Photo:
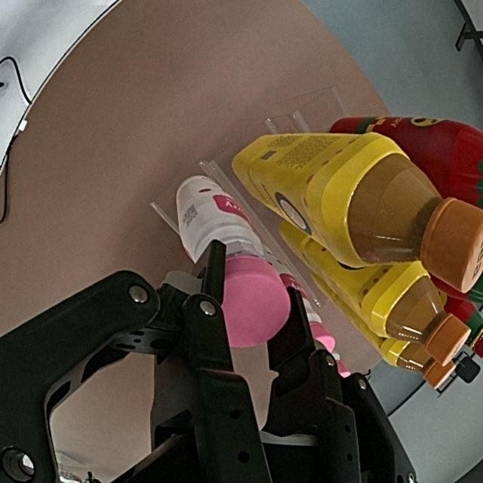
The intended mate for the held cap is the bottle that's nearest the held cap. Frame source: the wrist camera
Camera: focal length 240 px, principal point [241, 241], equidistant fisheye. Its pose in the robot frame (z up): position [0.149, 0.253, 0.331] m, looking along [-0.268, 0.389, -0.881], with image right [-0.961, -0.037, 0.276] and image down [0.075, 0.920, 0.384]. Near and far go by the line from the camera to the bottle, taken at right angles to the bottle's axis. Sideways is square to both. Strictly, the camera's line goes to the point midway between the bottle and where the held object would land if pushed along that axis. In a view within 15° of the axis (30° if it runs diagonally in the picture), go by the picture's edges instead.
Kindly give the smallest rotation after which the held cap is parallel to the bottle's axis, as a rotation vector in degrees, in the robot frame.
[-5, -9, 0]
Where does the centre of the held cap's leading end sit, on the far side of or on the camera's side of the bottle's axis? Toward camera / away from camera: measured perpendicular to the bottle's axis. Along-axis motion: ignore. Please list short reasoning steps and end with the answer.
Leading end at [240, 292], bottle at [240, 279]
Gap along the axis ≈ 11.4 mm
Pushed straight on, it lands at [234, 279]
Its miss has a component of 2.2 px towards the camera
Scale that way ≈ 1.55 px/mm
Offset = 2.2 / 1.55 = 1.4 mm
So: camera's side
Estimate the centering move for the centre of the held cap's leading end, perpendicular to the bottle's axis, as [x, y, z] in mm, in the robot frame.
[-3.2, 0.1, 0.0]
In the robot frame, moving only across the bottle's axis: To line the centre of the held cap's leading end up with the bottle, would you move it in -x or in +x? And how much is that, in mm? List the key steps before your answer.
Move right ≈ 2.9 mm, along [-0.91, -0.41, 0.00]
Move away from the camera ≈ 1.4 mm, along [-0.41, 0.91, 0.00]
x: 2.9 × -0.91 + 1.4 × -0.41 = -3.2 mm
So: -x, 3.2 mm
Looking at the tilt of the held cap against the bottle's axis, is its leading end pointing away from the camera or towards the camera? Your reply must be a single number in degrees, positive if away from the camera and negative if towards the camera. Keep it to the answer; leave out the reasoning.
8
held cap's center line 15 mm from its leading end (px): [244, 309]
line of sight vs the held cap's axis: 31 deg
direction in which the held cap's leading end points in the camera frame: [-0.12, -0.31, 0.94]
